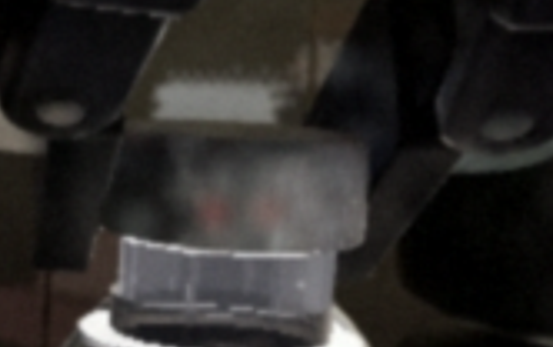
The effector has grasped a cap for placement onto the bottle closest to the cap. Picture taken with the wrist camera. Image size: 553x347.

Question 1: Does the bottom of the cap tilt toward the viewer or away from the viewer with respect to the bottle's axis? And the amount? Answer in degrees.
0 degrees
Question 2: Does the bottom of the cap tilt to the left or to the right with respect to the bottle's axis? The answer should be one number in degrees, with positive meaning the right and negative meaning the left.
-1
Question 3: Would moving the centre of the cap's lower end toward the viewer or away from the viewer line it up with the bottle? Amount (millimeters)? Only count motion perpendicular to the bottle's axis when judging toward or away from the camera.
Can't tell exactly from this view: somewhere between 9.0 mm toward and 3.0 mm away. I'd look again from closer, or from another side.
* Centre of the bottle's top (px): (225, 238)
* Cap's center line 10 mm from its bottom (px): (233, 141)
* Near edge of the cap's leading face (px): (223, 252)
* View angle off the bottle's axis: 82 degrees
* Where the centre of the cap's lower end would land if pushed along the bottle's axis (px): (224, 238)
